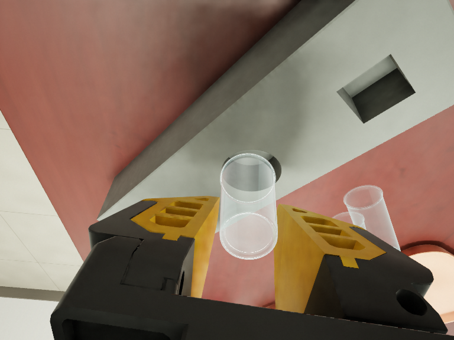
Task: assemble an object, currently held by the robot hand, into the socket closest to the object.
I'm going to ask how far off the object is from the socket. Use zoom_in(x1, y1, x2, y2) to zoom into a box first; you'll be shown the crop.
zoom_in(100, 70, 340, 310)
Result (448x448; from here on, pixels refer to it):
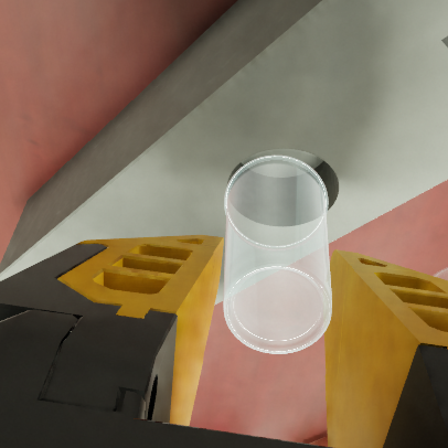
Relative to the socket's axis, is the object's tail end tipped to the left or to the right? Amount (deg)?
0 deg
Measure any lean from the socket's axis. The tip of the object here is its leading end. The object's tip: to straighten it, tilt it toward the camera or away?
Toward, by 22°.
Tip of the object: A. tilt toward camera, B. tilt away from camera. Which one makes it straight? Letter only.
A
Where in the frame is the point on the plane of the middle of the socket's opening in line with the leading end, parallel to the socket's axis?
(275, 187)
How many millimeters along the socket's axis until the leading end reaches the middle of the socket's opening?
6.9 mm
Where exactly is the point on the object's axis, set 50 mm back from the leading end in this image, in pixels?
(277, 297)
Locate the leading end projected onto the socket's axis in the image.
(282, 206)
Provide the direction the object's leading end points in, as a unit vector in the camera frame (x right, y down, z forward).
[0.06, -0.39, 0.92]
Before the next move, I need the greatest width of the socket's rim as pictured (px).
112 px
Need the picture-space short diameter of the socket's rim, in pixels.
78 px
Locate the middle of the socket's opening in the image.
(282, 190)
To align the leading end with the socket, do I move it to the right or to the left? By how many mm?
right, 2.1 mm
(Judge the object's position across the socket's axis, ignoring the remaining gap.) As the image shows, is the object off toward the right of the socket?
No
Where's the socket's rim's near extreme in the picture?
(282, 148)
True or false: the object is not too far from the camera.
True
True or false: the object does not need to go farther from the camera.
False
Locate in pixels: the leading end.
(275, 203)
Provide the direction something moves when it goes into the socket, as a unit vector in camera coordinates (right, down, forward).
[0.05, -0.71, 0.70]
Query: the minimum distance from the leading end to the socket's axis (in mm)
2.6 mm
